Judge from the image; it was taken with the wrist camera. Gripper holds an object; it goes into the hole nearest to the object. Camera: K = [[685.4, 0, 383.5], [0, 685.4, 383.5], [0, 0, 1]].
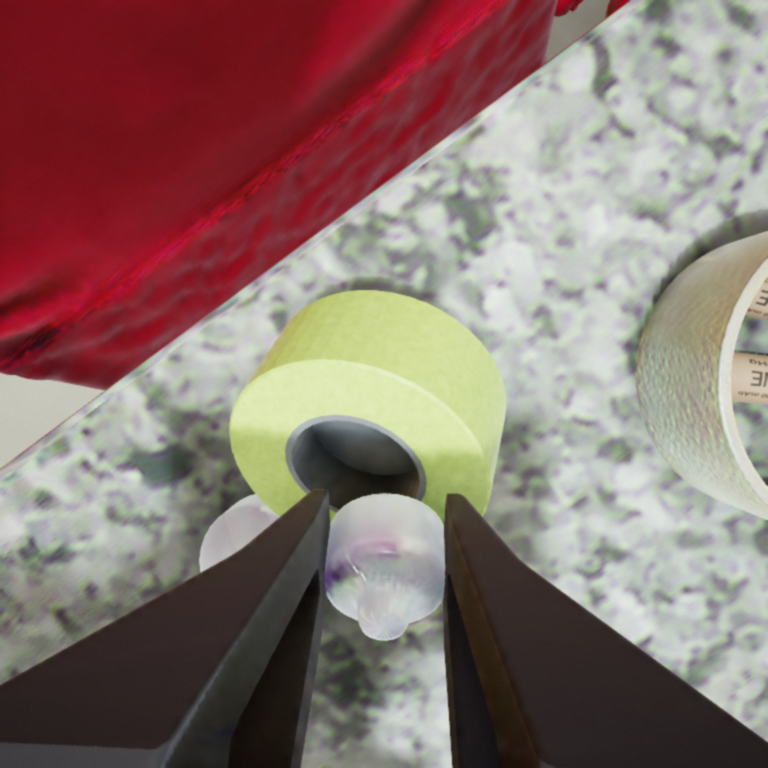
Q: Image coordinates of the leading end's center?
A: [387, 534]
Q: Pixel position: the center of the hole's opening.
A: [354, 471]
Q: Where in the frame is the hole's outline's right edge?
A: [417, 494]
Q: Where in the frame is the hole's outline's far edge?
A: [341, 510]
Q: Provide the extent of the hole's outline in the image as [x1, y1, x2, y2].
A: [292, 420, 419, 516]
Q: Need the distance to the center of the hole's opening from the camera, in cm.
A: 14.2 cm
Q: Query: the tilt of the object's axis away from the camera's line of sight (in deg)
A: 47.3°
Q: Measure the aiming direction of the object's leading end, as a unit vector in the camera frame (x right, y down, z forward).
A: [0.04, -0.57, 0.82]
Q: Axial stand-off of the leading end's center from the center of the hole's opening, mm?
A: 11.6 mm
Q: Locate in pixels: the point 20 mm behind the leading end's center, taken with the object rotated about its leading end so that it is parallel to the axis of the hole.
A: [357, 625]
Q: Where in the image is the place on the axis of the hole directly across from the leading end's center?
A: [337, 513]
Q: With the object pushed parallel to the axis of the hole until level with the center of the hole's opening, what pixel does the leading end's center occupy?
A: [401, 490]
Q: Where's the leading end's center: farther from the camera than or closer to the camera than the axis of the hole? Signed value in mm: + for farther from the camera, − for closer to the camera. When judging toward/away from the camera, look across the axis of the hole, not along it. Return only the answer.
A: 0.5
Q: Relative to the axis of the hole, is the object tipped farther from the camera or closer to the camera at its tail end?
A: closer
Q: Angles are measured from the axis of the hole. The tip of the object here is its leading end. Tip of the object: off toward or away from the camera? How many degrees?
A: Away, 7.4°
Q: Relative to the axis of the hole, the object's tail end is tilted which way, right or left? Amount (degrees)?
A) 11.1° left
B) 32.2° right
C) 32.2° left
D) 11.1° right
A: D
